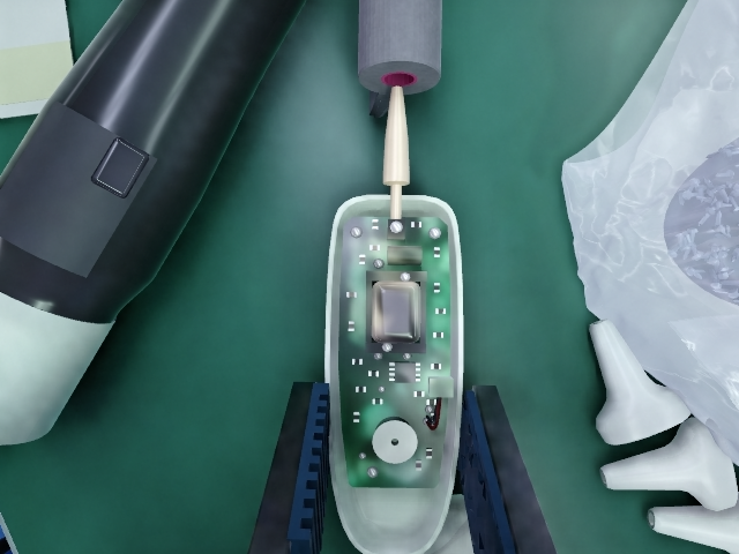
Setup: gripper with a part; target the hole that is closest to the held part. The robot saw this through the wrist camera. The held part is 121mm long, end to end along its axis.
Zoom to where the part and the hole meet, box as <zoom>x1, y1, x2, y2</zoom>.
<zoom>310, 50, 470, 210</zoom>
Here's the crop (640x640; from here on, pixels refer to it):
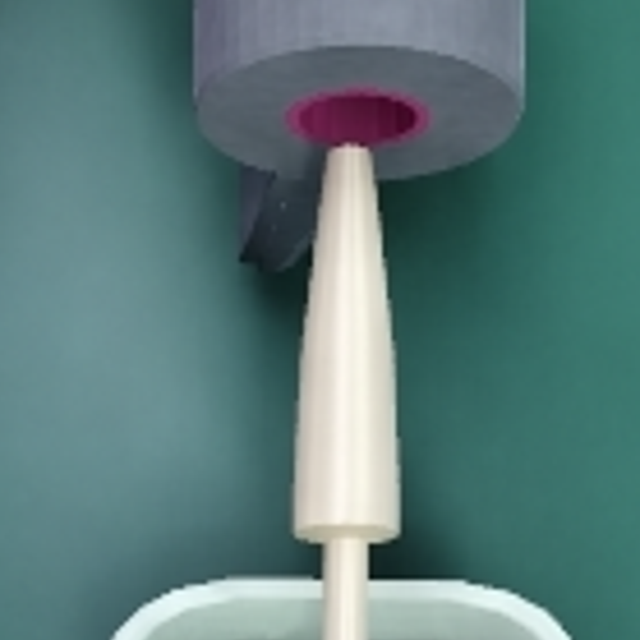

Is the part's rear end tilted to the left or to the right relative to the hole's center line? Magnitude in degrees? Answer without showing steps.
0 deg

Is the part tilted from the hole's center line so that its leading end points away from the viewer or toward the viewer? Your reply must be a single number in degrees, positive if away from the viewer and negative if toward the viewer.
1

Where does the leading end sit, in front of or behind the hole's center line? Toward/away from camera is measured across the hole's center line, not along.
Behind

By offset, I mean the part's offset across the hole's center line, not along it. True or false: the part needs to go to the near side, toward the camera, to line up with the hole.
True

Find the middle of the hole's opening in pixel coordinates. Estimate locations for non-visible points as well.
(357, 119)

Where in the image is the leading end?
(349, 154)

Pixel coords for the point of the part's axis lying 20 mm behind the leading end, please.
(346, 464)

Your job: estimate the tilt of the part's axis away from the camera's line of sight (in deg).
67

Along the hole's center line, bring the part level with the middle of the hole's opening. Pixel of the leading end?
(349, 134)

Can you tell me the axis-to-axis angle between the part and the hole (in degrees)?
1
